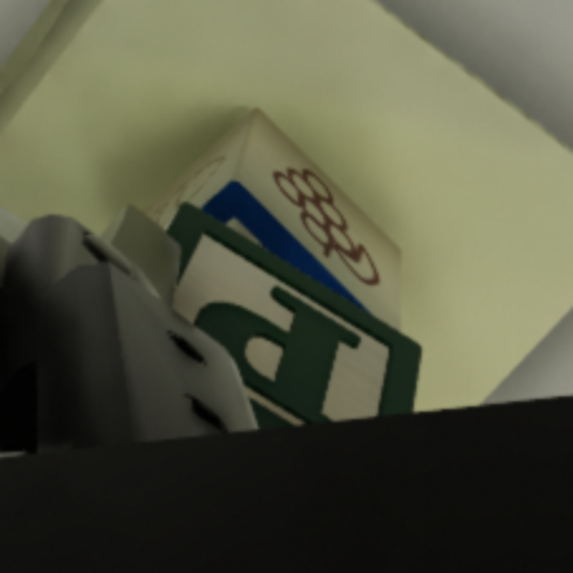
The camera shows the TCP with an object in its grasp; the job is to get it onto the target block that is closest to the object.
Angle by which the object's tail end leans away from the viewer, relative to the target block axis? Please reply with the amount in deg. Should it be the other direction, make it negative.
+3
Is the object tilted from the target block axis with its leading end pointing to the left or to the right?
Right
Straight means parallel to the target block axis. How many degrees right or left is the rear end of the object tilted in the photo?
4° left.
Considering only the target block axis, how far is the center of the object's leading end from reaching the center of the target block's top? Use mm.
23.1 mm
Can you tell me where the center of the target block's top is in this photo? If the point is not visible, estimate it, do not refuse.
(233, 336)
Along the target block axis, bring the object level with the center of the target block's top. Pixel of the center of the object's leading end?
(256, 282)
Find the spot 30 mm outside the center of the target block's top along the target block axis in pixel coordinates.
(201, 467)
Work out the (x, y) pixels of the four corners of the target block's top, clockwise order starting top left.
(68, 329), (232, 177), (403, 344), (233, 487)
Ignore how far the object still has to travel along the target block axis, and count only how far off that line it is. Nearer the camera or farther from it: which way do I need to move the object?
Farther from it.
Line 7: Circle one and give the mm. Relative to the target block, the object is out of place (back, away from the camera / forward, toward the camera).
Forward, toward the camera, 7.9 mm
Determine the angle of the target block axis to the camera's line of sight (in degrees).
27
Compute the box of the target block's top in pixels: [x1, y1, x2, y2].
[68, 177, 403, 487]
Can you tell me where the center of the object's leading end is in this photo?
(235, 373)
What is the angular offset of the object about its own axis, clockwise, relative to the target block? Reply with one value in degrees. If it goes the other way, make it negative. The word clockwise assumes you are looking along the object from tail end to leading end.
-15
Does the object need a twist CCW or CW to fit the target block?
It needs a 15° twist CW.
